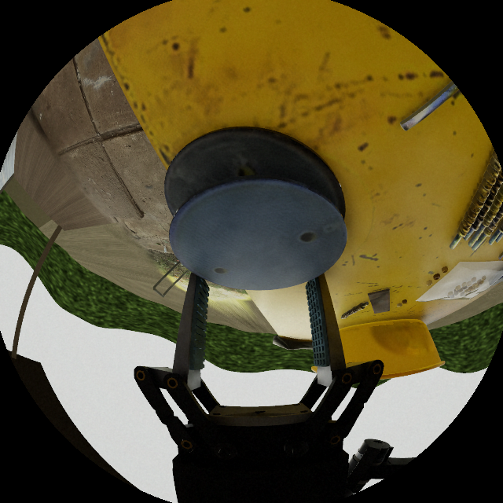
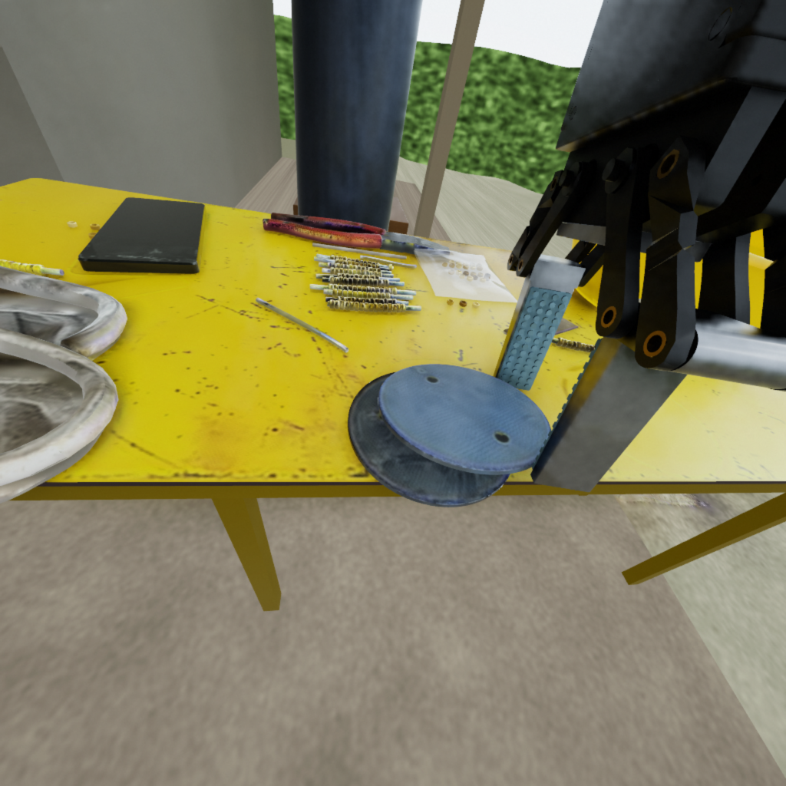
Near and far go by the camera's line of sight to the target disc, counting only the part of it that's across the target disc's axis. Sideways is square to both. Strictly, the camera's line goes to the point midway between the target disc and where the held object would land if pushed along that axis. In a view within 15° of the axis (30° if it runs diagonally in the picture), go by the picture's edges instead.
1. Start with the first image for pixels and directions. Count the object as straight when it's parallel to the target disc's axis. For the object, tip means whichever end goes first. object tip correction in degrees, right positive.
9

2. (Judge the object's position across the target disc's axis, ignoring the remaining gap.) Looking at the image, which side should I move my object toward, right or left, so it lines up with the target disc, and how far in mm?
Left, 7.8 mm

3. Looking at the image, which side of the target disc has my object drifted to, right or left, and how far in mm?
Right, 7.8 mm

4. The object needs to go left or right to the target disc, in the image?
Left

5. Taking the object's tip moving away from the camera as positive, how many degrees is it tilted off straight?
4°

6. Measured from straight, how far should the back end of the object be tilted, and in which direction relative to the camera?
4°, away from the camera

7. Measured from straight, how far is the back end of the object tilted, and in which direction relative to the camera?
4°, toward the camera

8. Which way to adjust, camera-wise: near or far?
Near.

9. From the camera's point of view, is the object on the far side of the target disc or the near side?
The far side

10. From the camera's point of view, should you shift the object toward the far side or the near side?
The near side
